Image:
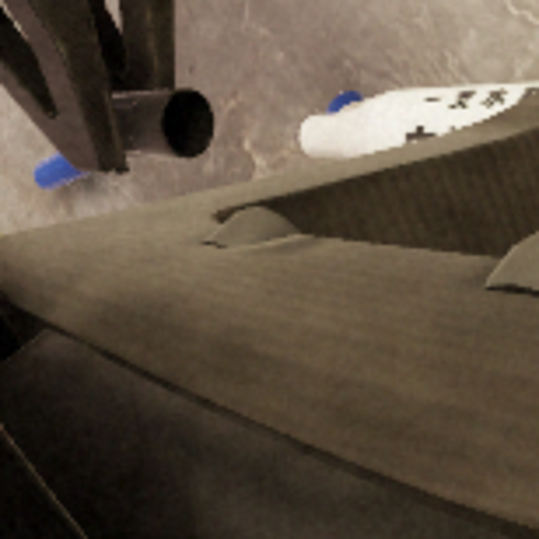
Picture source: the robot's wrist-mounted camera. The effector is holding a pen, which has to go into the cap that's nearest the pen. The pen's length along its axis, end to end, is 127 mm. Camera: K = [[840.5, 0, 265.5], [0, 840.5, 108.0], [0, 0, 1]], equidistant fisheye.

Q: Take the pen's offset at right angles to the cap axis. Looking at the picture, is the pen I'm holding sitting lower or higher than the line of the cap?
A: lower
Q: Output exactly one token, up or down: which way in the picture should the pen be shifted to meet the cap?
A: up
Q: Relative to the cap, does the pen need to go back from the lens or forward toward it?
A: Back from the lens, 3 mm.
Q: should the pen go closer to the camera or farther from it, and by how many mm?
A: farther from the camera, 3 mm
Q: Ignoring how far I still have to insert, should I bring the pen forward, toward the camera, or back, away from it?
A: I should bring it back.
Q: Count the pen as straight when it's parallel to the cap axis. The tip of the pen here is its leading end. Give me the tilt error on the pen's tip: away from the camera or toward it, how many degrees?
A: Away from the camera, 7°
